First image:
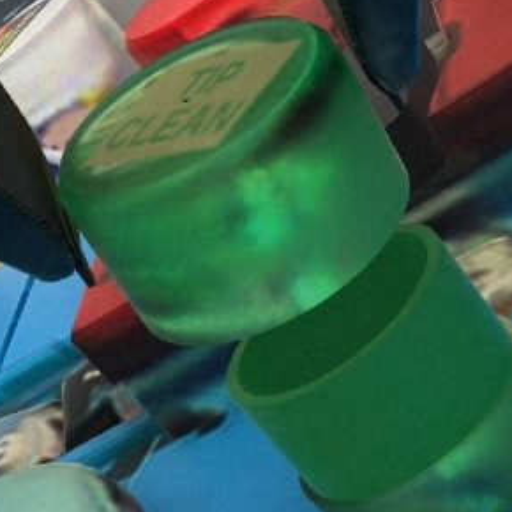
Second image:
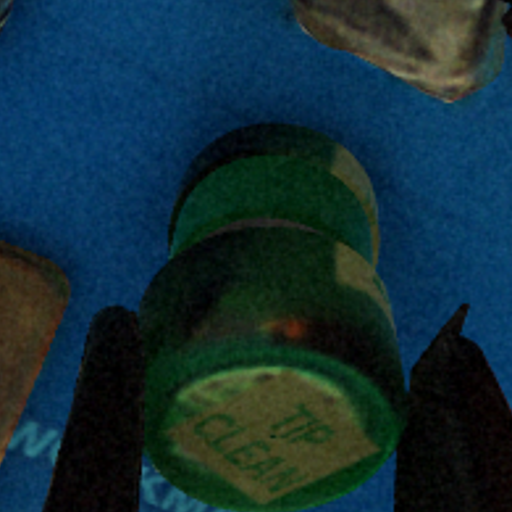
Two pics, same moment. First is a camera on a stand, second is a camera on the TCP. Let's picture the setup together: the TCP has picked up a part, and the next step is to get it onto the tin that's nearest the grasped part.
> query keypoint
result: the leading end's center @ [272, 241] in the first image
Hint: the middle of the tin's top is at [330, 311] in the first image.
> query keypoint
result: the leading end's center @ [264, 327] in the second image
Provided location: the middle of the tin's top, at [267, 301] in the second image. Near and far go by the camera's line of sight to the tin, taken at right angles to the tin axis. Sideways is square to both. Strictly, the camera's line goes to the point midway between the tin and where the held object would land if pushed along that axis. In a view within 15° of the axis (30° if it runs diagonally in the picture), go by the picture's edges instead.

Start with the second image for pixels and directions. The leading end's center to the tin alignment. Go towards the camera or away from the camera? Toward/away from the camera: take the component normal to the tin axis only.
away
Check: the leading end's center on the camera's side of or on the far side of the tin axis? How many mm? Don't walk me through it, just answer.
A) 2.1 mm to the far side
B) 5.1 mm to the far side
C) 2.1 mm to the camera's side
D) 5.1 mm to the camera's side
C
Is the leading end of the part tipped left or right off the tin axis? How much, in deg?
left, 7°
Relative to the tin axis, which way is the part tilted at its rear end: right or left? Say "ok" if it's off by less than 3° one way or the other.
right
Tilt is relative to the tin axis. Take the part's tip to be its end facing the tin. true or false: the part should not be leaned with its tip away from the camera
false
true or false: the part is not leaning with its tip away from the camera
true
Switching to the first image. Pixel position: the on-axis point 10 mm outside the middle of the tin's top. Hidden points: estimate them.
[270, 237]
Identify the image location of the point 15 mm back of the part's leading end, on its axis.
[196, 118]
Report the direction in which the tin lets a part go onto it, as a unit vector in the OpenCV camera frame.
[0.55, 0.68, 0.48]
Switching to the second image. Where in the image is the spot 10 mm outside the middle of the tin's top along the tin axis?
[263, 347]
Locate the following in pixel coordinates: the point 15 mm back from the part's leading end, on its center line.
[271, 422]
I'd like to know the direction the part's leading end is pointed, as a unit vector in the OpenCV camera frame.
[-0.05, -0.70, 0.71]
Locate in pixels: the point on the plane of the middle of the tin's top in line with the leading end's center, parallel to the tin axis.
[268, 287]
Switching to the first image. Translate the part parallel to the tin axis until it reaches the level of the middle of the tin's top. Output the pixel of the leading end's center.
[324, 305]
